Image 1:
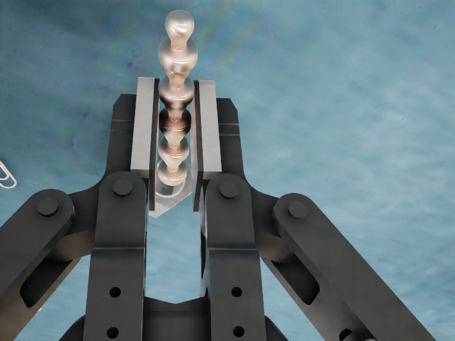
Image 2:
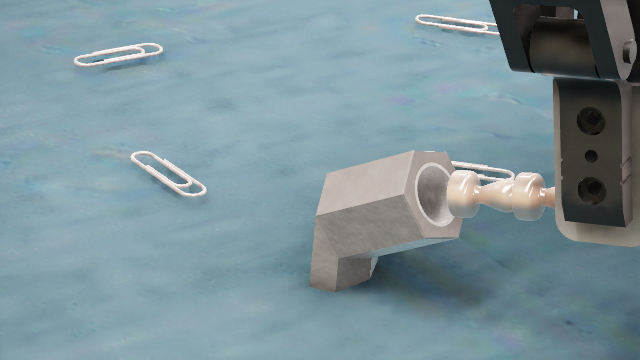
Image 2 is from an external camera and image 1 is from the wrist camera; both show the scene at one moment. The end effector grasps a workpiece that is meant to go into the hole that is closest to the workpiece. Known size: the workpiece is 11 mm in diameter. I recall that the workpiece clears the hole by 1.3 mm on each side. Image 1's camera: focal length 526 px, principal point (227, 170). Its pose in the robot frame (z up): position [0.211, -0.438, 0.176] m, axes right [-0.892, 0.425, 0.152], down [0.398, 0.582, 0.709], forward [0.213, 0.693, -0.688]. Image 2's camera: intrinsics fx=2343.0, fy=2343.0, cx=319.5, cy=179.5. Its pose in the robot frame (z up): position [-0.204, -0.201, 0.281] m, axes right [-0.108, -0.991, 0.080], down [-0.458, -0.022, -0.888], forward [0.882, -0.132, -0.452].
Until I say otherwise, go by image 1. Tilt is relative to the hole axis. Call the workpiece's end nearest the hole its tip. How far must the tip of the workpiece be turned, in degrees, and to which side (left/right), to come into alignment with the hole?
12 degrees, left
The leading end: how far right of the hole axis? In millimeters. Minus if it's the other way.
0.9
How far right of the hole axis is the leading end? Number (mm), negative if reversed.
0.9
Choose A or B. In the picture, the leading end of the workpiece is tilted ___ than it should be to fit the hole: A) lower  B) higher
A
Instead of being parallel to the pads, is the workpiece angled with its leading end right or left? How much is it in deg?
0°
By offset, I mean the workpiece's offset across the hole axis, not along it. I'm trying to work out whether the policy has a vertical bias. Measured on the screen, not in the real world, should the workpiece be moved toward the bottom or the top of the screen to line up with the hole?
Bottom
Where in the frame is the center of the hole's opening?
(166, 178)
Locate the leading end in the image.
(172, 174)
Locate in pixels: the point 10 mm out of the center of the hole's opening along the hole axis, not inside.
(172, 173)
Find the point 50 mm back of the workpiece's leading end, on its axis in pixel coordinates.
(176, 91)
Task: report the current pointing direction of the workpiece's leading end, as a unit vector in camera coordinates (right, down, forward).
[-0.11, 0.52, 0.85]
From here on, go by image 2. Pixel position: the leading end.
(454, 193)
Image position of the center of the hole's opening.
(436, 194)
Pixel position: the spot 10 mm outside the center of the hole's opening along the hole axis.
(468, 186)
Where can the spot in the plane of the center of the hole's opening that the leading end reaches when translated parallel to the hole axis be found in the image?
(435, 198)
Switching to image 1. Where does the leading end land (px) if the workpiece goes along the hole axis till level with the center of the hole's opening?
(168, 177)
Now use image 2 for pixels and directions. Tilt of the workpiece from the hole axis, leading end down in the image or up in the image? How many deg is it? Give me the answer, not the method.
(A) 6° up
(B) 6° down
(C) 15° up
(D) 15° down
C
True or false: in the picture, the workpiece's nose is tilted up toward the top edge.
True
